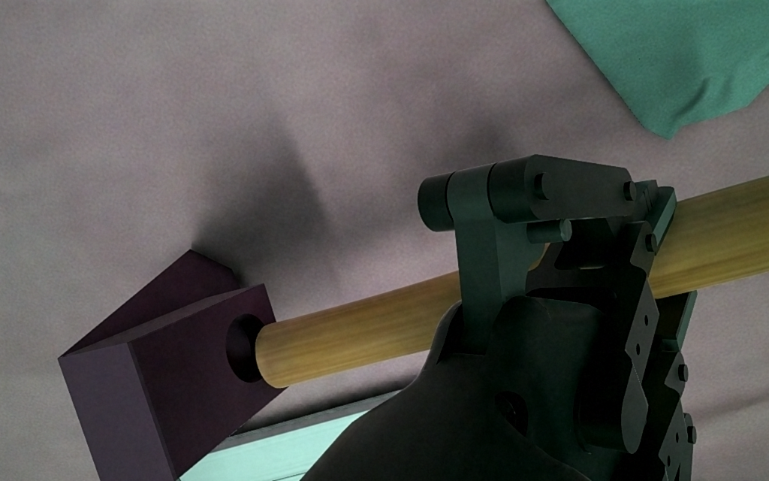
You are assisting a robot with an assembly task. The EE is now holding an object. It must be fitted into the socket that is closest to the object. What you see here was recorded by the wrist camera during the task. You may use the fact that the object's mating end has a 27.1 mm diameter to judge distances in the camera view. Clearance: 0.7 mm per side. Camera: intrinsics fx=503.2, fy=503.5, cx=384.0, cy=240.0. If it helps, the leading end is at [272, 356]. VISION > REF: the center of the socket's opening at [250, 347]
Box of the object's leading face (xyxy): [253, 325, 288, 388]
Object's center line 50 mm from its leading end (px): [379, 327]
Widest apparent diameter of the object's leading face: 64 px
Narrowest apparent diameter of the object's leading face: 34 px
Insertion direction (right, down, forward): [-0.89, 0.24, 0.39]
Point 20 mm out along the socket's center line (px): [289, 339]
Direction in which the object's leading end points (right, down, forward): [-0.91, 0.29, 0.28]
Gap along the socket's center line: 4 mm
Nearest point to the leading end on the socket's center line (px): [258, 345]
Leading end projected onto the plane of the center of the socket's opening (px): [263, 358]
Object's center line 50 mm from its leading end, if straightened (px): [375, 337]
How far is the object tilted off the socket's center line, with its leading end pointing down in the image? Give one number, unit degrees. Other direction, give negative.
4
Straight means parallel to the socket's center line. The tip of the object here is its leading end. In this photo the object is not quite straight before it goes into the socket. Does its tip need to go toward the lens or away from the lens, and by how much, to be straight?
Away from the lens, 6°
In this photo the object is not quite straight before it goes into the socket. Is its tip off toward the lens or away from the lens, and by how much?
Toward the lens, 6°
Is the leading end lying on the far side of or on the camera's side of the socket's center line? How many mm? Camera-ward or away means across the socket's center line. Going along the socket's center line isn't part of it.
Far side, 8 mm
